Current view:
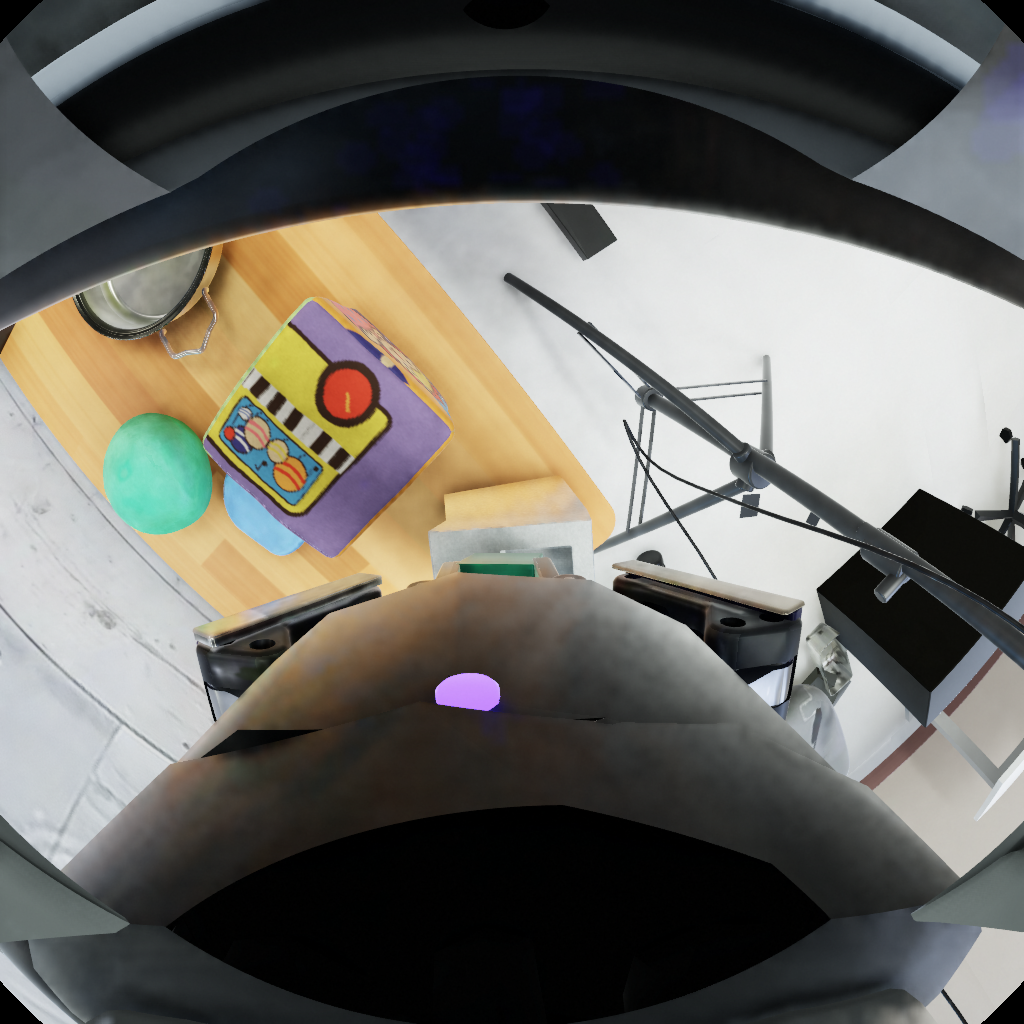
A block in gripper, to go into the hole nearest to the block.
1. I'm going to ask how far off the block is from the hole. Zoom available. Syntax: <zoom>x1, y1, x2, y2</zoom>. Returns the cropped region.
<zoom>370, 460, 630, 720</zoom>
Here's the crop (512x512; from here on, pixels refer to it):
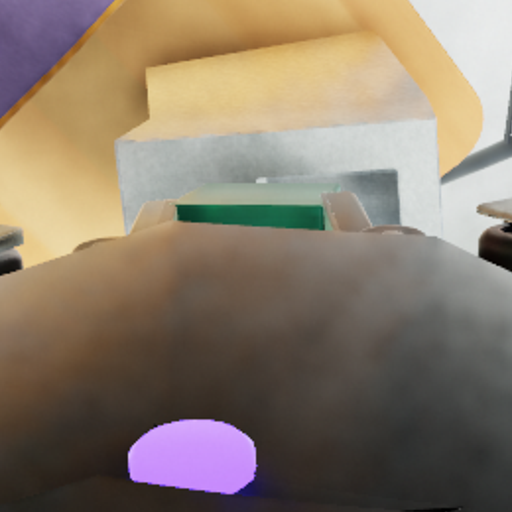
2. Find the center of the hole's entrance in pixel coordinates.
(332, 240)
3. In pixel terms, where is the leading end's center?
(274, 248)
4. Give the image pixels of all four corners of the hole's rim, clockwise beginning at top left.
(255, 178), (397, 167), (406, 300), (268, 309)
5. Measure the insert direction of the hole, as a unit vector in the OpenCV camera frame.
[0.10, -0.13, 0.99]
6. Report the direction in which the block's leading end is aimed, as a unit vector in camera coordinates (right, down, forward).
[0.17, -0.07, 0.98]
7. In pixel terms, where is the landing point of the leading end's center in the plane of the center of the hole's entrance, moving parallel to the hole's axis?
(276, 243)
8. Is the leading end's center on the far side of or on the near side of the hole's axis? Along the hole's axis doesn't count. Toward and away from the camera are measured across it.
far side
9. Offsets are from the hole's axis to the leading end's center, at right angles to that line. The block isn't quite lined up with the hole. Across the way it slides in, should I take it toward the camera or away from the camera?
toward
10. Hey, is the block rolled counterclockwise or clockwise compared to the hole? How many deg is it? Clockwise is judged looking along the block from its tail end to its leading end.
3° clockwise
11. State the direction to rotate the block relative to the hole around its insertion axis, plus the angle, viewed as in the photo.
counterclockwise, 3°
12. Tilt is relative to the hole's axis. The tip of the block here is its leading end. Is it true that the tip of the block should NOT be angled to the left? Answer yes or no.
no
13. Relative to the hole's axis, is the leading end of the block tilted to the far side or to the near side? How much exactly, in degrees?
2° to the far side
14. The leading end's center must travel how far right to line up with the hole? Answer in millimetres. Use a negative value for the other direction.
+11.7
